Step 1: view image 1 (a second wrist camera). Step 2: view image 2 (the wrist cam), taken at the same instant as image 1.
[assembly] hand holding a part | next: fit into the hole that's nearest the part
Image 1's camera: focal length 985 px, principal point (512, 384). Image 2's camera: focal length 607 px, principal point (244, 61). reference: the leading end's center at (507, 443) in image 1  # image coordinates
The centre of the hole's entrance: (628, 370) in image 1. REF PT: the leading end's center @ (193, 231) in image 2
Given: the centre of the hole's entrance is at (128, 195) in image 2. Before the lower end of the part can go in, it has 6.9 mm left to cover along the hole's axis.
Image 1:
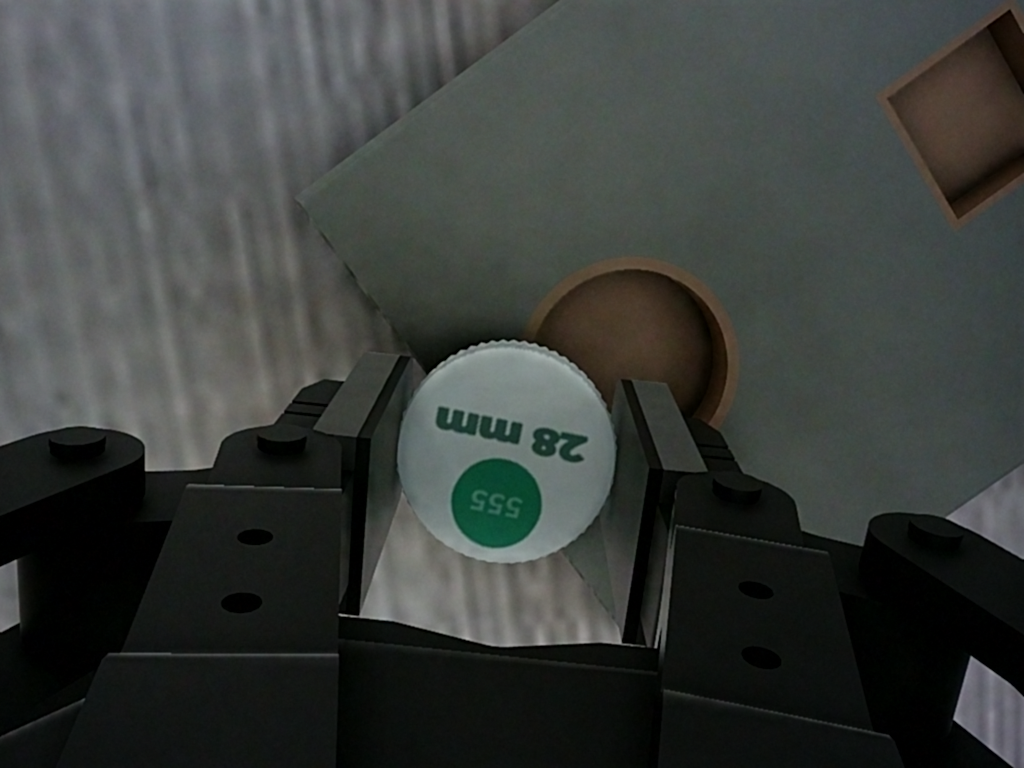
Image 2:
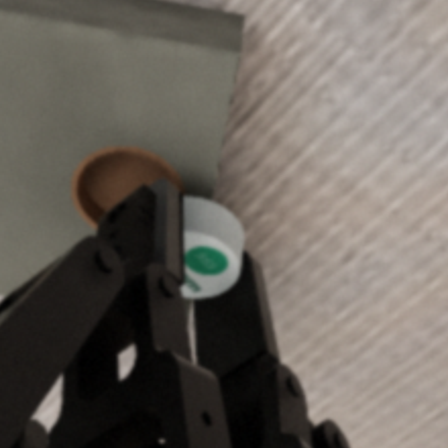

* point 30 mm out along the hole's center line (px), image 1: (677, 416)
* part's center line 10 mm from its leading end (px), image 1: (507, 450)
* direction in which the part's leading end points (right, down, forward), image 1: [-0.01, -0.04, 1.00]
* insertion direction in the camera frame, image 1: [-0.09, -0.20, 0.97]
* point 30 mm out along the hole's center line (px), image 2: (104, 265)
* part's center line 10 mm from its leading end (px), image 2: (187, 259)
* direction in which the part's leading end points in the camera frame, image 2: [0.10, -0.57, 0.82]
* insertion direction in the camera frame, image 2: [0.03, -0.41, 0.91]
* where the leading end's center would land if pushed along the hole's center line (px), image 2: (195, 216)
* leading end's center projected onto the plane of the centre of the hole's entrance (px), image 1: (503, 431)

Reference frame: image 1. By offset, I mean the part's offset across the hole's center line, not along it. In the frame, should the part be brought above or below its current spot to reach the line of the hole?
Above

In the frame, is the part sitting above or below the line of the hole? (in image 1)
Below

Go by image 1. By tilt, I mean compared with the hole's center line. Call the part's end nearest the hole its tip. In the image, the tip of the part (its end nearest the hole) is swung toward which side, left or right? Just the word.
right

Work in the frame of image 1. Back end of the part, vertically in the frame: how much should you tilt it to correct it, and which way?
9.7°, down

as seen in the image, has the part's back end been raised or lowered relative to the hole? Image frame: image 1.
it's been raised.

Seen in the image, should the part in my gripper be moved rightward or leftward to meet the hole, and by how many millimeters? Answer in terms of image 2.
Leftward, 22 mm

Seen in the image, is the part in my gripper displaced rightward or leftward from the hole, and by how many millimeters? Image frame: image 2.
Rightward, 22 mm
